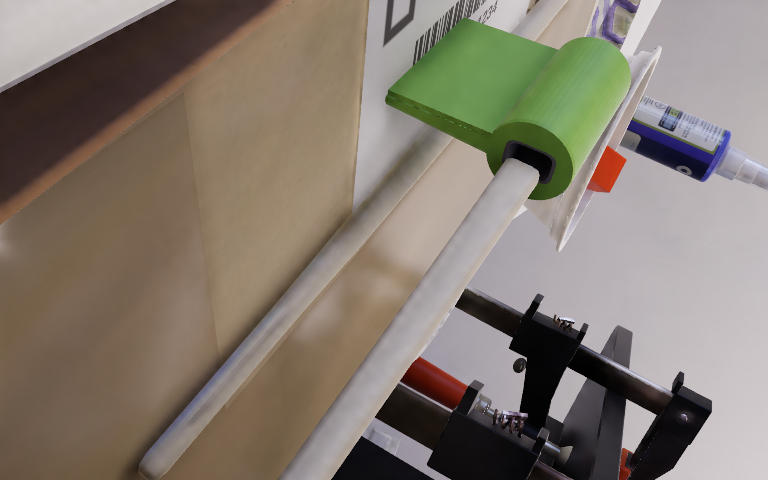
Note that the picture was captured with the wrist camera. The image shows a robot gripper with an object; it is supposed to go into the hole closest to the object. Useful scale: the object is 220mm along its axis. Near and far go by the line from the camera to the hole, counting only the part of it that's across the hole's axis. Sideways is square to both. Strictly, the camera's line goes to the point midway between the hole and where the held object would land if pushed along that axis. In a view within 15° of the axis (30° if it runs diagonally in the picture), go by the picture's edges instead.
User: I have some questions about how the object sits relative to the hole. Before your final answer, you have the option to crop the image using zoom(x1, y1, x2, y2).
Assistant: zoom(430, 120, 590, 280)
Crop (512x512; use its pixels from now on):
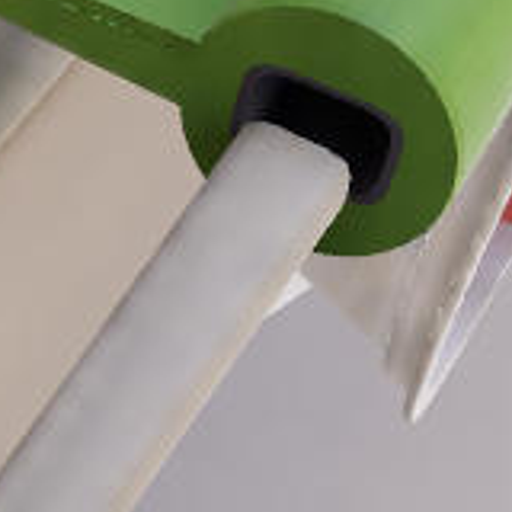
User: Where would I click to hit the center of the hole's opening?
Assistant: (314, 135)
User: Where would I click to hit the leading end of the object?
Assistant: (297, 159)
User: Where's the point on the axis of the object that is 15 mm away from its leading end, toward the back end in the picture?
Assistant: (136, 391)
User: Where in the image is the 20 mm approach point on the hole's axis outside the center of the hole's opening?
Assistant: (129, 395)
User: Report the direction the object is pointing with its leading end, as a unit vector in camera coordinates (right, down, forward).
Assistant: [0.54, -0.70, 0.46]
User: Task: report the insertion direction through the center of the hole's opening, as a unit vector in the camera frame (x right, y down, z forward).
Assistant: [0.50, -0.60, 0.63]
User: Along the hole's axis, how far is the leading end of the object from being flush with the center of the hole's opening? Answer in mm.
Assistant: 1.9 mm
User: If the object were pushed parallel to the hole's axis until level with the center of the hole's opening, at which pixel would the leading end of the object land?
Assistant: (313, 137)
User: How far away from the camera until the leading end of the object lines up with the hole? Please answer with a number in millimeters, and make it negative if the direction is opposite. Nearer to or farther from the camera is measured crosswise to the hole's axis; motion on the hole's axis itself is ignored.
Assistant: -0.2
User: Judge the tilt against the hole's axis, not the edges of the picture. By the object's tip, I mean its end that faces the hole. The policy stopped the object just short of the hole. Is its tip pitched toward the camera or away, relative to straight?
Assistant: Its tip is pitched toward the camera.
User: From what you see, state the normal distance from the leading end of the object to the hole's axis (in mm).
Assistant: 0.2 mm
